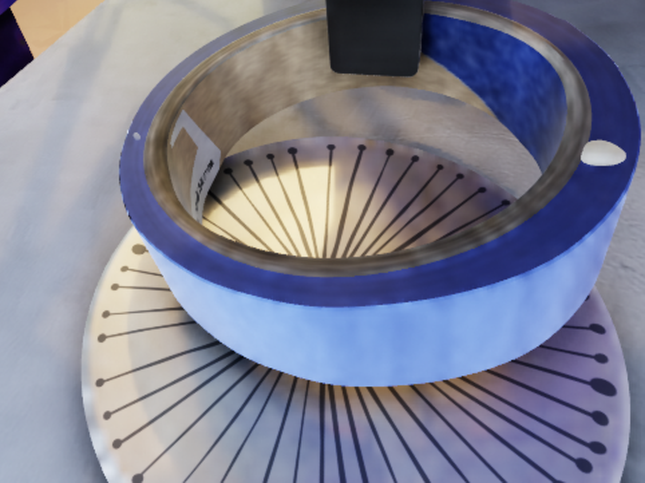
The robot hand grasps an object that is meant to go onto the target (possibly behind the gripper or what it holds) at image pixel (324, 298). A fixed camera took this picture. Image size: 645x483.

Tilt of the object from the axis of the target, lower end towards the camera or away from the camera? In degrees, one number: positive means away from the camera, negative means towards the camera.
-1
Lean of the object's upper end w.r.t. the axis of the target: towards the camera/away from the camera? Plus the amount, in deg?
away, 1°
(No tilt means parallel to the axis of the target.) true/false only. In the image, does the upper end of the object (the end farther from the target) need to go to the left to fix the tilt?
false
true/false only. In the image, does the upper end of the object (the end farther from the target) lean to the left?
true
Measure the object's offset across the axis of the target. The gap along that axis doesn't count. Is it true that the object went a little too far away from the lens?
Yes
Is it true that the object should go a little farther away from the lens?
No
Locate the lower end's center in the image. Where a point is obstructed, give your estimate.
(353, 184)
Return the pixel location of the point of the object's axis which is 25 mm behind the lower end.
(341, 97)
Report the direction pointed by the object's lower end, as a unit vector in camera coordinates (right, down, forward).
[0.27, 0.72, 0.64]
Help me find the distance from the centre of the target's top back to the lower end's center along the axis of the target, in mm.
6.9 mm
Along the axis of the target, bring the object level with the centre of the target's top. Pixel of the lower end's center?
(353, 204)
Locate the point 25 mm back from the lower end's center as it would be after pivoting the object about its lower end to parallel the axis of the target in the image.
(355, 97)
